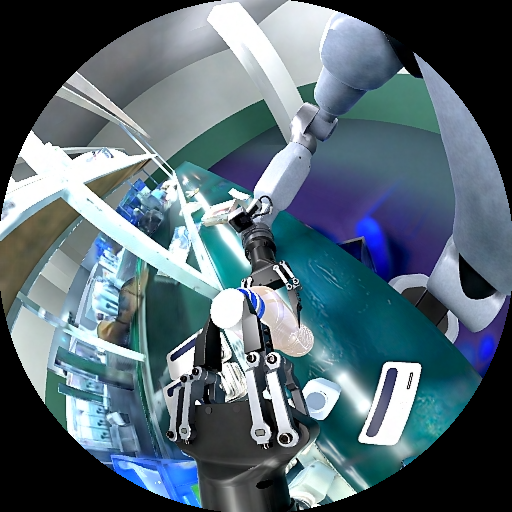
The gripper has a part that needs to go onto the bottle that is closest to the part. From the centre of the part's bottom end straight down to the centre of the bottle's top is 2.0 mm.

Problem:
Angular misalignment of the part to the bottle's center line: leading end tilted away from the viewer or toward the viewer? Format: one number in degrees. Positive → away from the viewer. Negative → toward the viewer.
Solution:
+3
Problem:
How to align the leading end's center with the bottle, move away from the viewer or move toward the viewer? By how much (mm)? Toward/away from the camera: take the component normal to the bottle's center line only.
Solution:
Away, 7 mm
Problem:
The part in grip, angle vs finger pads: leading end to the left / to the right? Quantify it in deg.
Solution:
0 degrees
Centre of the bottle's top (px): [237, 301]
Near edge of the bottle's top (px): [248, 307]
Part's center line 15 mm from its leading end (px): [226, 307]
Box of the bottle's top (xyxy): [225, 287, 251, 315]
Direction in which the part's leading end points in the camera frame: [0.45, 0.51, 0.73]
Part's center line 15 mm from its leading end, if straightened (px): [226, 306]
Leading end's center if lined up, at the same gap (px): [236, 300]
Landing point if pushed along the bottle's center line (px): [236, 312]
